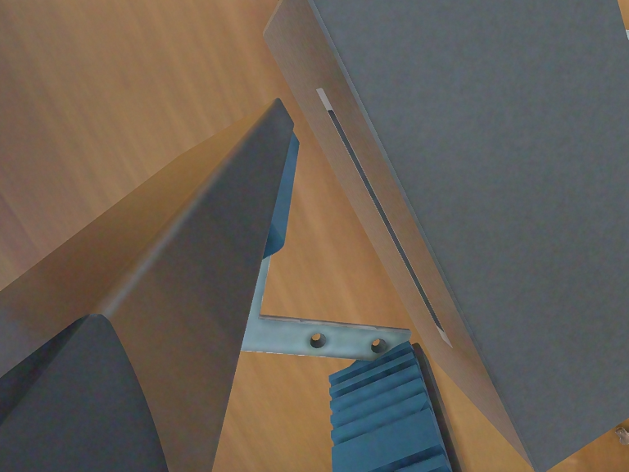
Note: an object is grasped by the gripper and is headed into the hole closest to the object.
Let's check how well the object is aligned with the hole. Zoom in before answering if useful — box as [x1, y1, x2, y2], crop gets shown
[180, 20, 540, 380]
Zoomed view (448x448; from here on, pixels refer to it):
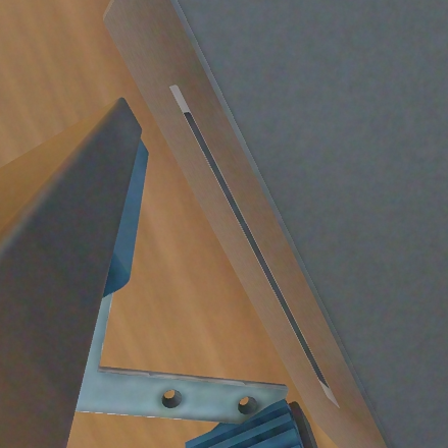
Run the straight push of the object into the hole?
Not yet. Swing the object's tail end 4° toward the top of the picture, pivoting on its leading end. Roll it 2° anticlockwise, as seen from its tail end. Then guide it straight in.
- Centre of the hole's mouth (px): (261, 260)
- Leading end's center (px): (219, 283)
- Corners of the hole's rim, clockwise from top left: (183, 112), (190, 111), (330, 390), (318, 379)
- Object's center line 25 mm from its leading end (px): (94, 371)
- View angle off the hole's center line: 78°
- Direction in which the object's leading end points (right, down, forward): [0.82, -0.57, 0.03]
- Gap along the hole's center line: 0.79 cm
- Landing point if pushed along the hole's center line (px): (260, 258)
